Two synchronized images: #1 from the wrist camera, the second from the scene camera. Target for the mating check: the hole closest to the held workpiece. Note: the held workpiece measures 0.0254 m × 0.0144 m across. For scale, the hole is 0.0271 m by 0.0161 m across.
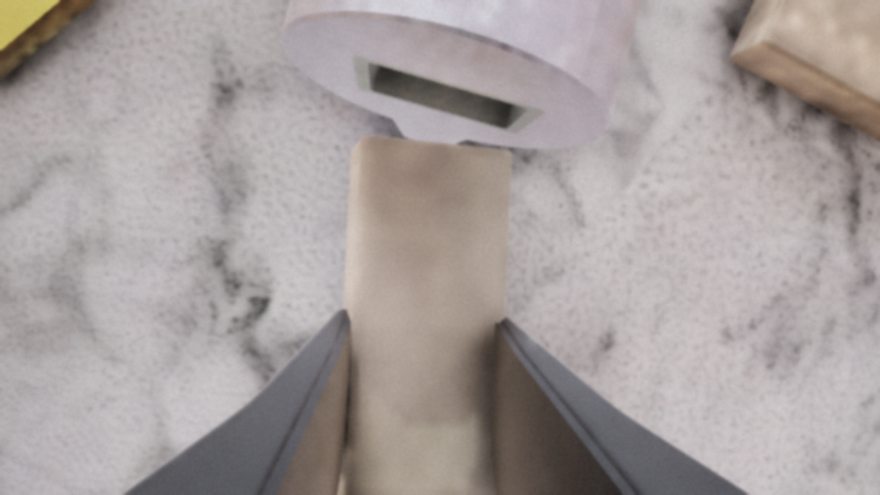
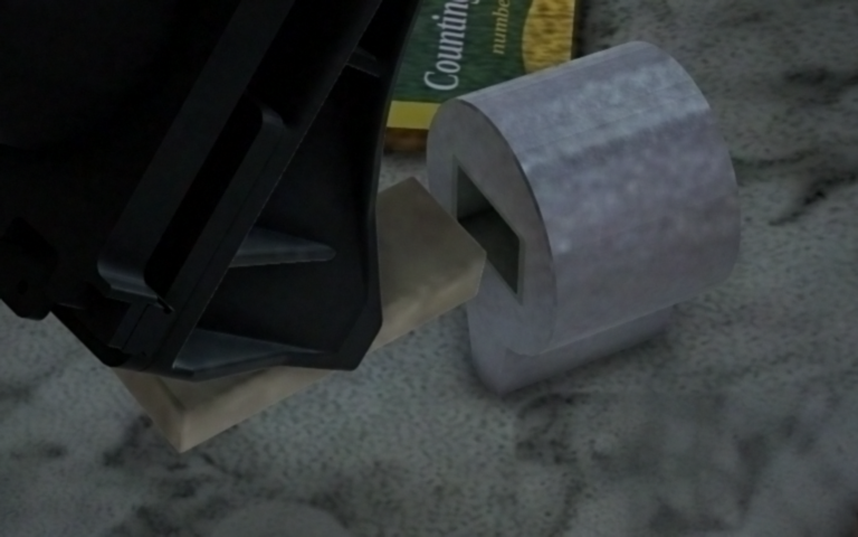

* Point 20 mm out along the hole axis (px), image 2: (403, 258)
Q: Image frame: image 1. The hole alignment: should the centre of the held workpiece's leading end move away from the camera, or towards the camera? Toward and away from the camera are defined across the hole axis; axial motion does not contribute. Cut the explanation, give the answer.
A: Away
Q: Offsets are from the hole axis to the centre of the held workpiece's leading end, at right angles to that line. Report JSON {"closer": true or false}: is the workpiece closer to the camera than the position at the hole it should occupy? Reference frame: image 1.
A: {"closer": true}
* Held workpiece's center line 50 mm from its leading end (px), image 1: (415, 439)
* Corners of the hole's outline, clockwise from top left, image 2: (457, 163), (519, 238), (517, 295), (456, 220)
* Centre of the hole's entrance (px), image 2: (487, 229)
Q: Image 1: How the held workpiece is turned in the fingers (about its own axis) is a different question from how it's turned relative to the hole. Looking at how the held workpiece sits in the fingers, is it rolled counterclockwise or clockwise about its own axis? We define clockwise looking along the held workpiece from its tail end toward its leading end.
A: Clockwise
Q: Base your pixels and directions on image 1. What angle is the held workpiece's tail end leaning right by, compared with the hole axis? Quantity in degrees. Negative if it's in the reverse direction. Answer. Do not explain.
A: 11.6
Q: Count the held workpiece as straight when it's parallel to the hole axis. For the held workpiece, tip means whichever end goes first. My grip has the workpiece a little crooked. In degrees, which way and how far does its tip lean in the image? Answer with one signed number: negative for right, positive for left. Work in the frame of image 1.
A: 11.6°
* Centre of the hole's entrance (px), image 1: (444, 99)
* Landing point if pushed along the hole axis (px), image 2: (486, 220)
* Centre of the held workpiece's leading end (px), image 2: (445, 234)
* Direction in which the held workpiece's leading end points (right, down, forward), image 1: [0.05, -1.00, 0.01]
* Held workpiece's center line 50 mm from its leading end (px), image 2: (251, 334)
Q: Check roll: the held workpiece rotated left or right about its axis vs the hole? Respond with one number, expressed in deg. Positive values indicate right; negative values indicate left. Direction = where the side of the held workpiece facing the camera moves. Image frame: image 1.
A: 10.5
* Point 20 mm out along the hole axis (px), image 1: (416, 208)
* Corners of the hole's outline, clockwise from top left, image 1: (368, 62), (529, 109), (506, 129), (370, 90)
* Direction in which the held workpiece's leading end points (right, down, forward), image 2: [0.78, -0.40, 0.48]
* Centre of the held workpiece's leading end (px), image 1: (429, 149)
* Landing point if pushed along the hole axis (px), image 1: (443, 95)
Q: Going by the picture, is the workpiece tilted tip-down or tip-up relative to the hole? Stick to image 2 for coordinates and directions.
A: tip-up
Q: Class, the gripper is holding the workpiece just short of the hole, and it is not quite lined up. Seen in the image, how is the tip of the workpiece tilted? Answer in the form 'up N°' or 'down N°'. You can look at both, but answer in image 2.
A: up 7.1°
